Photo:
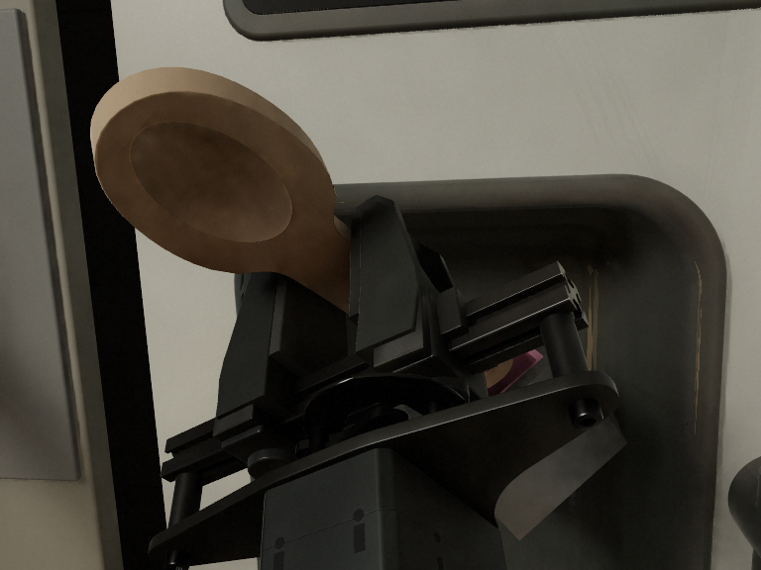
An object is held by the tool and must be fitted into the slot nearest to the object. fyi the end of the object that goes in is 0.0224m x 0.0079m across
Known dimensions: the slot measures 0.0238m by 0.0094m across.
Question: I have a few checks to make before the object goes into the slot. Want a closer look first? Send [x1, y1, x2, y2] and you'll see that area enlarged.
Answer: [430, 310, 570, 450]
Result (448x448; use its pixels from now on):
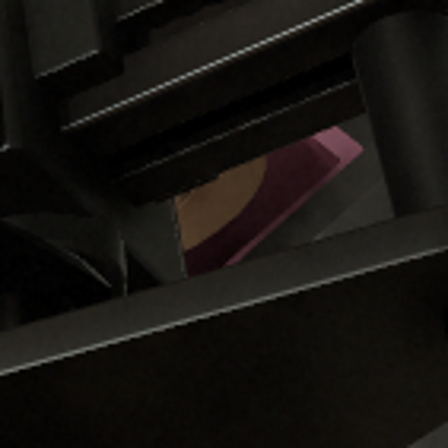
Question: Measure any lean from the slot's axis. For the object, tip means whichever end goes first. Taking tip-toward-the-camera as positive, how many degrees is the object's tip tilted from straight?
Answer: -20.8 degrees
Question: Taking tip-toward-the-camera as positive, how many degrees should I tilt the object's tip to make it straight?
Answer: 20.8 degrees
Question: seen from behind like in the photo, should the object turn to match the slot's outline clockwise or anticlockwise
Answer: anticlockwise
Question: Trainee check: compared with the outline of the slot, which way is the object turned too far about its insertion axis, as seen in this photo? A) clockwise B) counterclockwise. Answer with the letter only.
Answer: A
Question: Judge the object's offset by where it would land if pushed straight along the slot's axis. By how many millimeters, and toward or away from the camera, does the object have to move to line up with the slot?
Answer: 3.5 mm away from the camera.
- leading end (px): (193, 207)
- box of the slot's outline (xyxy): [129, 122, 342, 311]
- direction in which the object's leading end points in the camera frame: [0.53, 0.39, 0.75]
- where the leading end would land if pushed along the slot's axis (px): (227, 248)
